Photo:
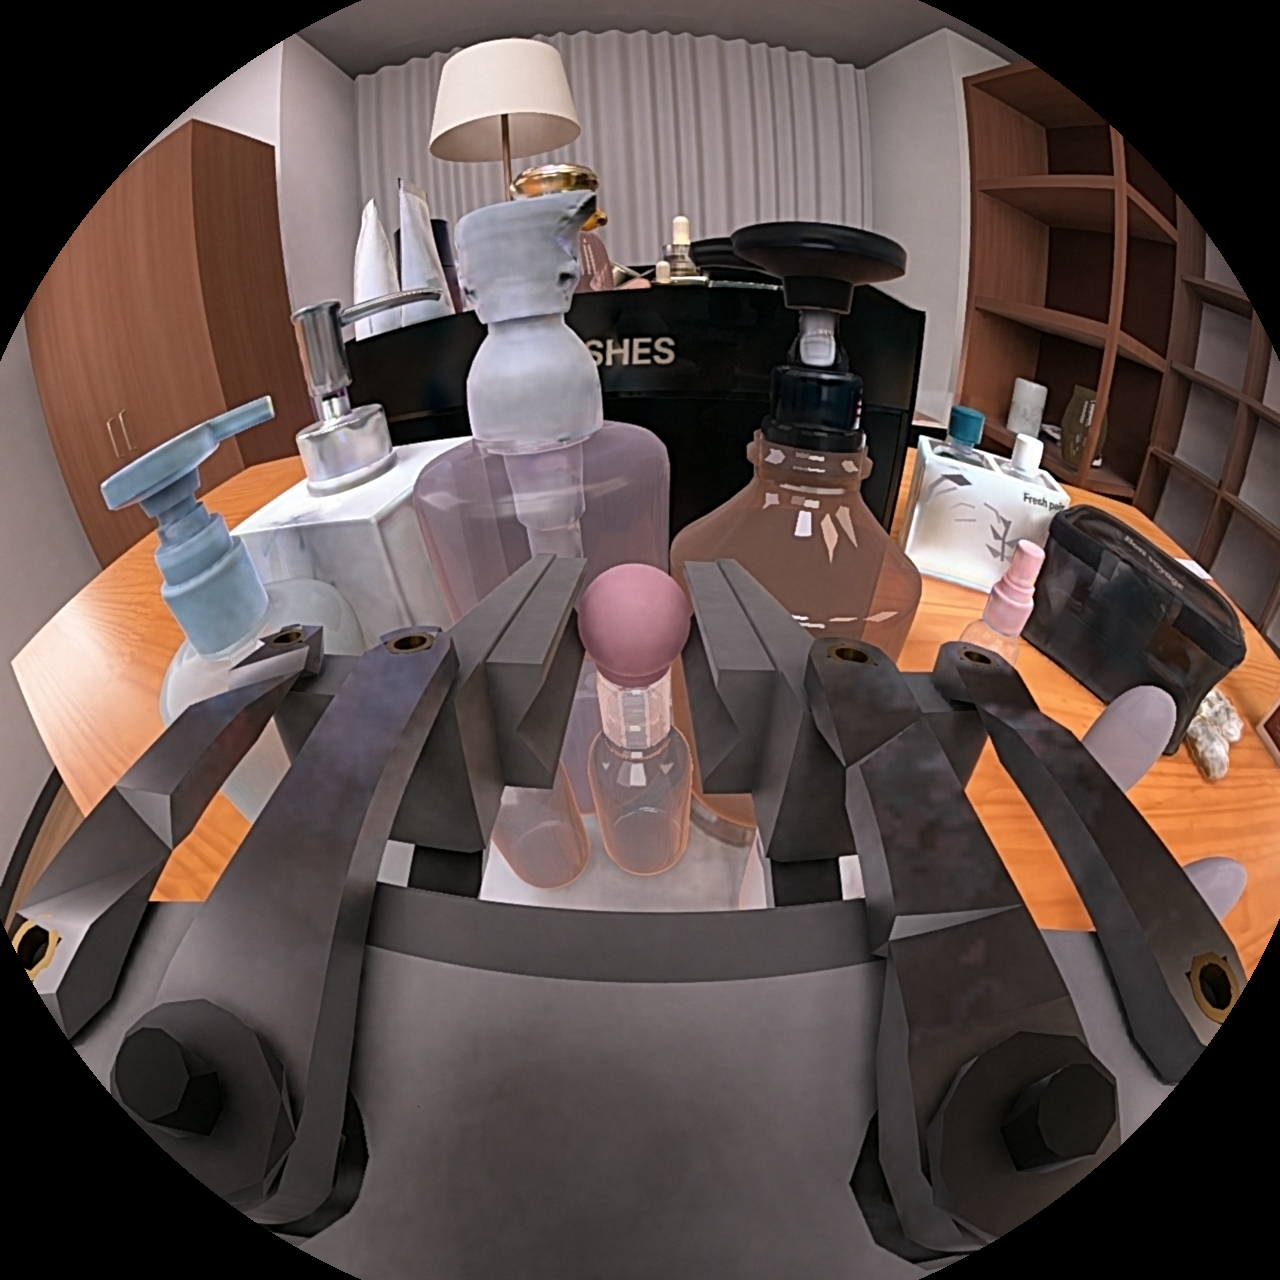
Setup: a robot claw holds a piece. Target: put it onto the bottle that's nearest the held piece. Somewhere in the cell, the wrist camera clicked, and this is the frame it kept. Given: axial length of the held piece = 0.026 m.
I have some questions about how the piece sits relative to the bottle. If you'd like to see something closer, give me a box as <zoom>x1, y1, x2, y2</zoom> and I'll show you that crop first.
<zoom>530, 540, 750, 760</zoom>
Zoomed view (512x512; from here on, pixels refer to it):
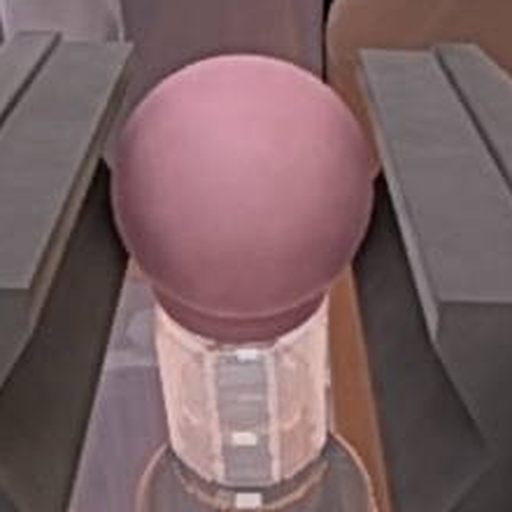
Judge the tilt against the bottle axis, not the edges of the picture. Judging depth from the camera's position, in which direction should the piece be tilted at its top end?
Away from the camera's position
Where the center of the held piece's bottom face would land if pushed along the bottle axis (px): [240, 285]
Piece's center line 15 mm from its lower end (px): [242, 172]
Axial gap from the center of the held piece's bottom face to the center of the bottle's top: 2.0 mm
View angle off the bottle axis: 47°
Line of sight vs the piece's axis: 39°
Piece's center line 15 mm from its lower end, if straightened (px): [231, 155]
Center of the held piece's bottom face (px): [239, 271]
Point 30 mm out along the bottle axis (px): [221, 51]
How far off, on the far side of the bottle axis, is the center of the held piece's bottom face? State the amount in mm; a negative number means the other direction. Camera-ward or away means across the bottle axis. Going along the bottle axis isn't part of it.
+2.3
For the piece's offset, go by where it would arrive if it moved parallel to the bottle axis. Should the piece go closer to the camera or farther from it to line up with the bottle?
Closer
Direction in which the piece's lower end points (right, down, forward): [-0.03, 0.66, 0.75]
